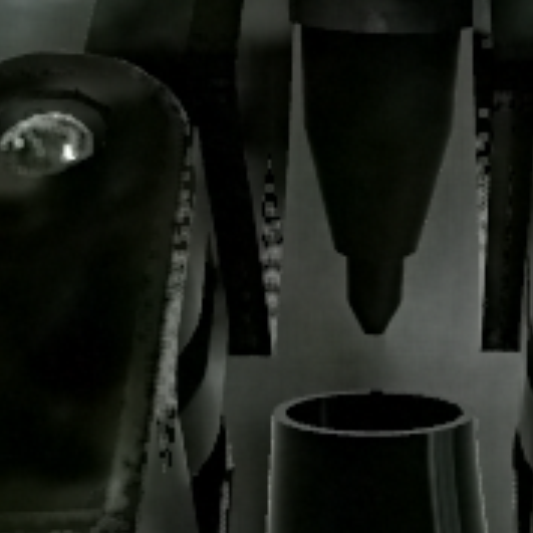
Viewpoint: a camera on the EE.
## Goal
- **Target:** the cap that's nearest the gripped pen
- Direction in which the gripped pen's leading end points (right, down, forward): [-0.04, 0.95, 0.31]
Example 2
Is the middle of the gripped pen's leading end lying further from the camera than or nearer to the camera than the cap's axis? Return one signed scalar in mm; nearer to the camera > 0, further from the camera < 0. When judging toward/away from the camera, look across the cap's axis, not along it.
7.5
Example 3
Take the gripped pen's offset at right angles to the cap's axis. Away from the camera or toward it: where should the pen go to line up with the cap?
Away from it
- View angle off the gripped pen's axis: 67°
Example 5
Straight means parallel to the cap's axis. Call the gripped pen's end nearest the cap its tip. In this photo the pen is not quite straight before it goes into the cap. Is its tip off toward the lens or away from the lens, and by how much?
Away from the lens, 13°
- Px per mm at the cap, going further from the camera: 2.8
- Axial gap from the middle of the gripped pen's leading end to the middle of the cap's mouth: 7.3 mm
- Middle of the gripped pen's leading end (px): (373, 335)
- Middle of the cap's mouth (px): (374, 411)
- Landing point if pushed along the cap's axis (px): (373, 434)
